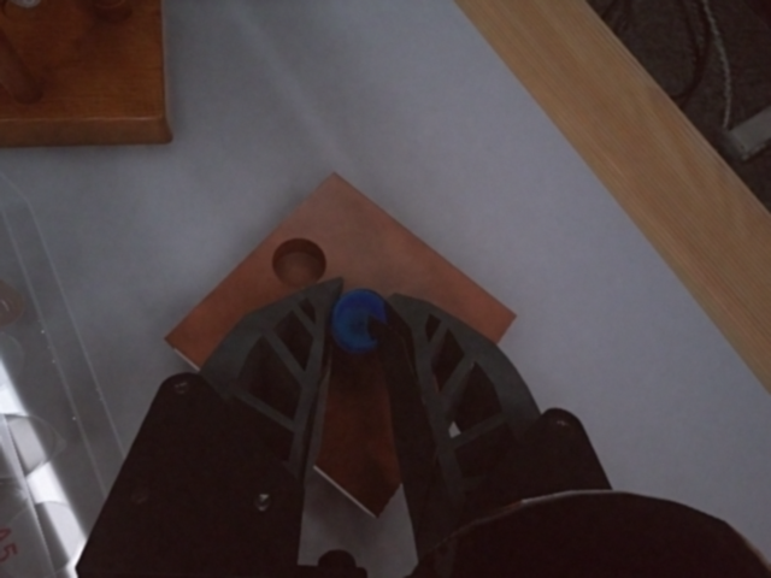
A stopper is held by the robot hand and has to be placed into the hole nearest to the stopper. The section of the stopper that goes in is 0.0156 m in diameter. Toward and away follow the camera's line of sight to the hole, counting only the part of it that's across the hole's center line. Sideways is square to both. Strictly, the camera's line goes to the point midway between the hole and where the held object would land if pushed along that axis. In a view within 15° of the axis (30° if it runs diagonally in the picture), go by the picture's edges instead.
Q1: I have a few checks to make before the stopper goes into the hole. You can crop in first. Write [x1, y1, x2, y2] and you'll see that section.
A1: [250, 240, 430, 420]
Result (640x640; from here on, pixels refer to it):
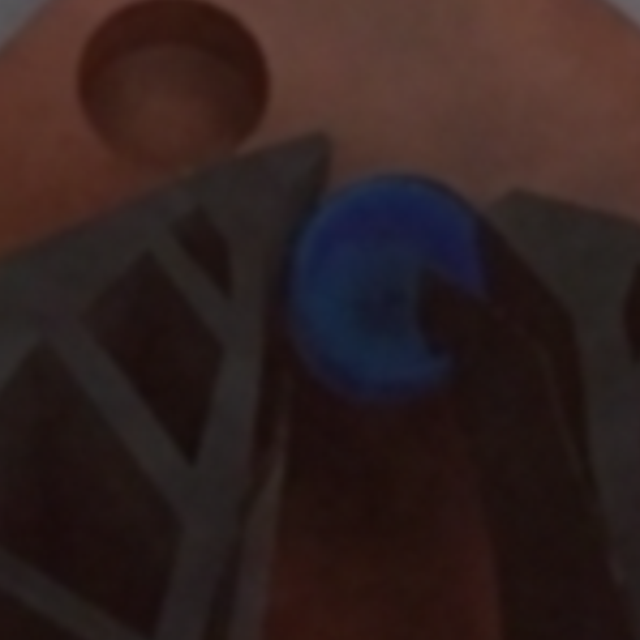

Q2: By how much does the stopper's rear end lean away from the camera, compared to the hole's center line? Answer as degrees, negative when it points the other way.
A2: 0.6

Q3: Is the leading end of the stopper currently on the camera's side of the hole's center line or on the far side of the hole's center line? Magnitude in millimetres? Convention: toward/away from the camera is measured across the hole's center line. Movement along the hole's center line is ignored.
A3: 8.4 mm to the camera's side

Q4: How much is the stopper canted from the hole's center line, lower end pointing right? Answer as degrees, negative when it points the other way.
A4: -0.1
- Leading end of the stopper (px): (366, 339)
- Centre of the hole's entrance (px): (403, 264)
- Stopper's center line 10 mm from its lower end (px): (381, 309)
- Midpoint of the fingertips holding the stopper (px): (393, 248)
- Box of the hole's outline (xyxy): [307, 174, 497, 358]
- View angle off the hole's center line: 18.1°
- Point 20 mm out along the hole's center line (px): (439, 194)
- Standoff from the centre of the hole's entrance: 2.3 mm
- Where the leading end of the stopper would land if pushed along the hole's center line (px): (362, 345)
